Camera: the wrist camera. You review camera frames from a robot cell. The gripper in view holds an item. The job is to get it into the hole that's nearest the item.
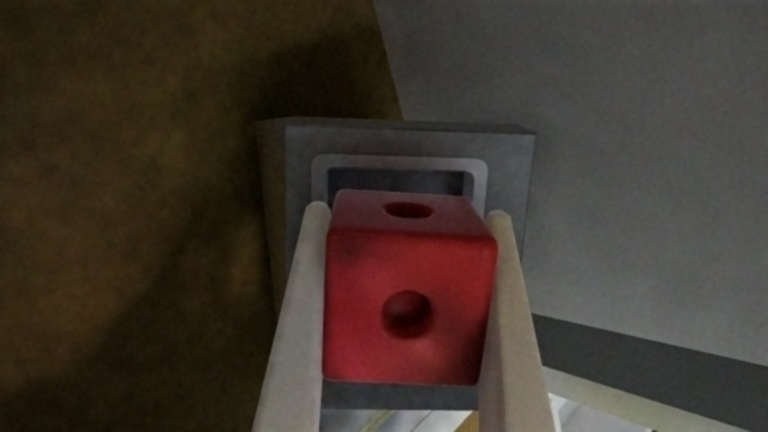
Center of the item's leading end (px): (398,253)
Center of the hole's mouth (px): (396,240)
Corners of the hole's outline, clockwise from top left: (324,166), (475,171), (463,308), (323,305)
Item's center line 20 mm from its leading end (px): (402,285)
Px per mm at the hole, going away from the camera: 3.6
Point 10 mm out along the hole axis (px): (399,253)
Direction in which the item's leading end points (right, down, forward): [-0.03, -0.30, 0.95]
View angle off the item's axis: 22°
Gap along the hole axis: 1 mm
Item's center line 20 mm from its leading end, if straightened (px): (403,283)
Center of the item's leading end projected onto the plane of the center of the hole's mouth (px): (398,251)
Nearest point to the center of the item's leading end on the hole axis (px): (397,241)
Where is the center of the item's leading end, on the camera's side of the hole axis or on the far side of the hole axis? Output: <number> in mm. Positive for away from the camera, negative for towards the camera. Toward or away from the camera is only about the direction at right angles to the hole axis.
+3
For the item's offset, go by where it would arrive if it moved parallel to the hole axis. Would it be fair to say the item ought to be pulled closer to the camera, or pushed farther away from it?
pulled
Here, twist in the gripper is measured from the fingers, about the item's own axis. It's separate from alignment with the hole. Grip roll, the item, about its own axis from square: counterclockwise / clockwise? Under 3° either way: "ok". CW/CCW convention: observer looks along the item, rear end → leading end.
ok
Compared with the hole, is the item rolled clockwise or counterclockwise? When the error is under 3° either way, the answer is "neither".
neither
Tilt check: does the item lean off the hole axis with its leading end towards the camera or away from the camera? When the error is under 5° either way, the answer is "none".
none
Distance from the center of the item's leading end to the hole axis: 3 mm
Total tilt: 1°
